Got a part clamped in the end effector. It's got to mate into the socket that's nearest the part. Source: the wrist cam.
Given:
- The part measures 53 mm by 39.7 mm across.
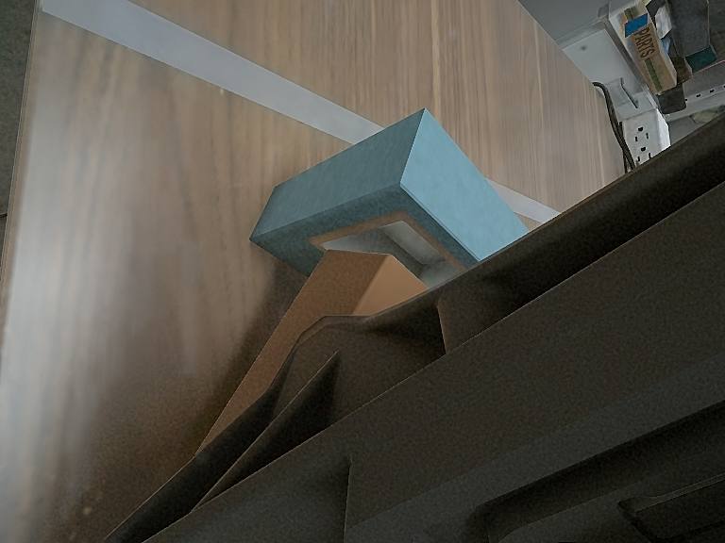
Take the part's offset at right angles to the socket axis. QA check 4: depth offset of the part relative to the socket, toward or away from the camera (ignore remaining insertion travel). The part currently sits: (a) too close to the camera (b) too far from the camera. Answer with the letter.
a
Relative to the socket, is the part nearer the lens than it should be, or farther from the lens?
Nearer
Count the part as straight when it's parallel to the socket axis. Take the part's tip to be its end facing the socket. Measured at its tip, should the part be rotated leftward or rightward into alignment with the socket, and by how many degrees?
Leftward, 13.0°
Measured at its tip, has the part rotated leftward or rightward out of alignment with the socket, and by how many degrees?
Rightward, 13.0°
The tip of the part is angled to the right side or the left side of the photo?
It is angled to the right side.
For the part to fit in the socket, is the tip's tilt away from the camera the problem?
No
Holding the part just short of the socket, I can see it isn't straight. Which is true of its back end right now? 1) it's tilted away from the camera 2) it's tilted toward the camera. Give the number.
1
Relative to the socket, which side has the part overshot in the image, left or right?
Right
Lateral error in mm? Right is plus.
1 mm
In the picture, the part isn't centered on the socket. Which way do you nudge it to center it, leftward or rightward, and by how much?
Leftward, 1 mm
